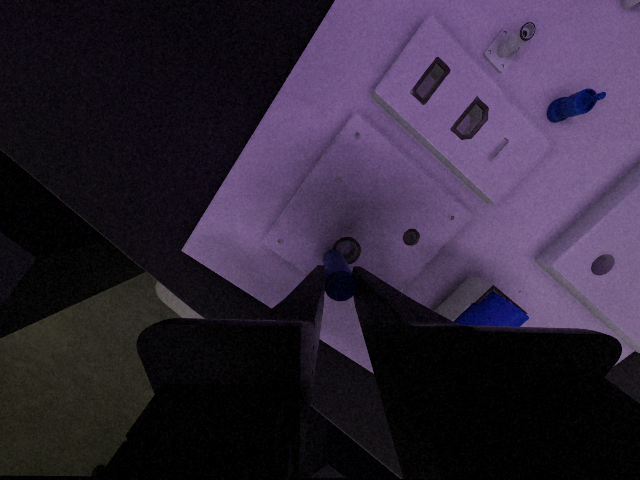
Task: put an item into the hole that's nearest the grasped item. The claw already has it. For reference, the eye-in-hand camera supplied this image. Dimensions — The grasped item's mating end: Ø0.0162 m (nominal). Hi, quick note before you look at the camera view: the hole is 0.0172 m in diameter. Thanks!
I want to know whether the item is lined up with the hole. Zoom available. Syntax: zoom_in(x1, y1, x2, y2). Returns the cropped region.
zoom_in(280, 230, 380, 330)
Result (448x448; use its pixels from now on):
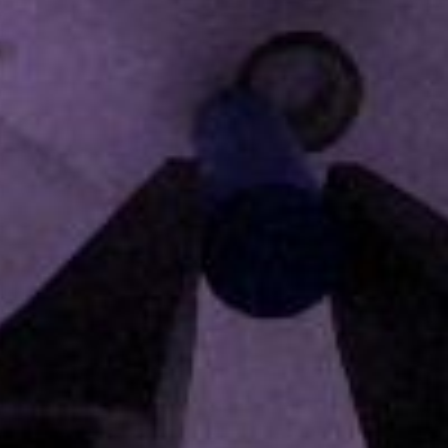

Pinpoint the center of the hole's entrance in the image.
[297, 95]

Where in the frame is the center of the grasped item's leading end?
[237, 132]

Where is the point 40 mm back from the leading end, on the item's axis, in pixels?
[262, 219]

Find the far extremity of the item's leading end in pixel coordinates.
[253, 176]

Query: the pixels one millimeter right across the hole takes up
5.9

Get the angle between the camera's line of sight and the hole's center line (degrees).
19°

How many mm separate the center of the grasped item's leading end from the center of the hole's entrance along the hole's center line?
2.8 mm

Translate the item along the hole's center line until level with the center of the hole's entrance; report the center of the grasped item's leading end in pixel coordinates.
[236, 126]

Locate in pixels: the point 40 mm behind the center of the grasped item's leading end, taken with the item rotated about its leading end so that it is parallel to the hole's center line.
[261, 243]

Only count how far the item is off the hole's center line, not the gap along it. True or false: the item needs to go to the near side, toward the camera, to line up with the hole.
True

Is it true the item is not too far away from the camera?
No

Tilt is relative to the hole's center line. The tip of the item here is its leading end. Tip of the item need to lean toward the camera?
Yes

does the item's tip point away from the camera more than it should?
yes

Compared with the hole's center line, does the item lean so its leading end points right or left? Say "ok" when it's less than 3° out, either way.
ok

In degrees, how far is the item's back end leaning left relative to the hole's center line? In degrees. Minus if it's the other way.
-1
